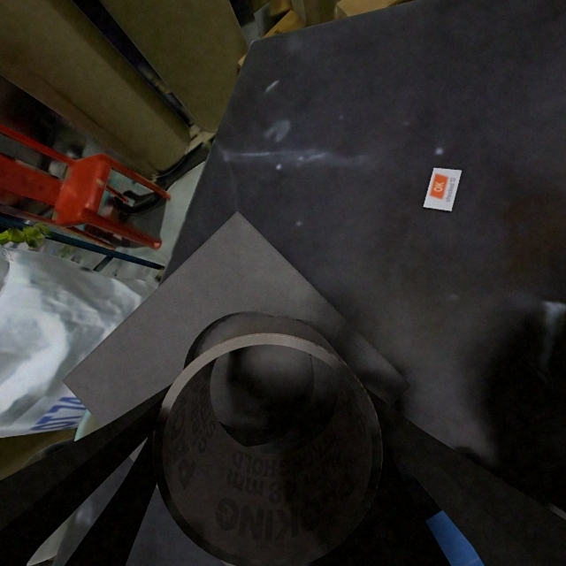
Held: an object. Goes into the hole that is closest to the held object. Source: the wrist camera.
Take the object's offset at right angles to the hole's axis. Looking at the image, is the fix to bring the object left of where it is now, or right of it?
The fix is to bring it left.

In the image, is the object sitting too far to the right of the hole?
Yes

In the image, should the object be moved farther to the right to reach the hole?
No
